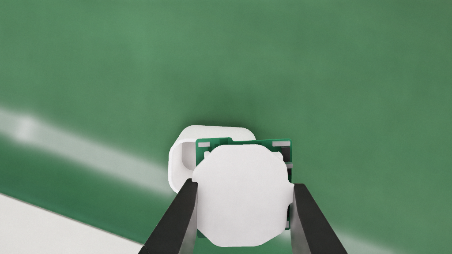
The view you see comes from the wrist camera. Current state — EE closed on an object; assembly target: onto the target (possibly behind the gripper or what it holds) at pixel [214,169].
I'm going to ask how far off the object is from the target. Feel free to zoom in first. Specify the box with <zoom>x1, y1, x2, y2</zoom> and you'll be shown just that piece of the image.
<zoom>100, 14, 340, 254</zoom>
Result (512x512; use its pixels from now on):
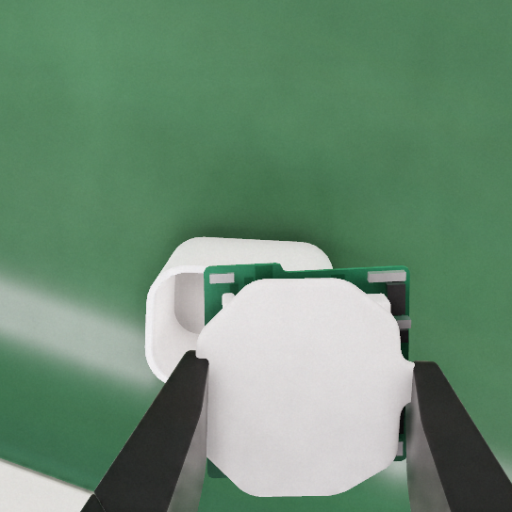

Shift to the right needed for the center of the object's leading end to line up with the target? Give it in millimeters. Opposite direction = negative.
-12

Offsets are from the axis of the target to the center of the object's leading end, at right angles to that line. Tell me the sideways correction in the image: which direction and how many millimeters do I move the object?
Left, 12 mm

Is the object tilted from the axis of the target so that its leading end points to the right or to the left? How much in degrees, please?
Left, 0.2 deg

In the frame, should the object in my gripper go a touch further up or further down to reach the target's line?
down

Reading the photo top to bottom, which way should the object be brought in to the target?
Toward the bottom

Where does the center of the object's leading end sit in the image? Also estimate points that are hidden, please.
(306, 370)

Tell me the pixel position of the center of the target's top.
(244, 331)

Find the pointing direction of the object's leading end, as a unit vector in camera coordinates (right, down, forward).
[0.01, -0.15, 0.99]

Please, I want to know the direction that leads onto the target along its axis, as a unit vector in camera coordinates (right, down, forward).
[0.01, -0.15, 0.99]

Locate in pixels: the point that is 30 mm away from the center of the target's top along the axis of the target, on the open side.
(238, 372)

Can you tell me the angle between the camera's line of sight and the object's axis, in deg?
16.5 deg

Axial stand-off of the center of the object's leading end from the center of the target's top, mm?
Unclear when looking along the axis: about 22 to 43 mm. A look from the side would help.

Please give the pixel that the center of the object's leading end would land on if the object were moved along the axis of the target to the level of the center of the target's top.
(301, 322)

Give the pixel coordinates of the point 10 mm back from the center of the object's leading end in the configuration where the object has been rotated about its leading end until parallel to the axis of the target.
(308, 388)
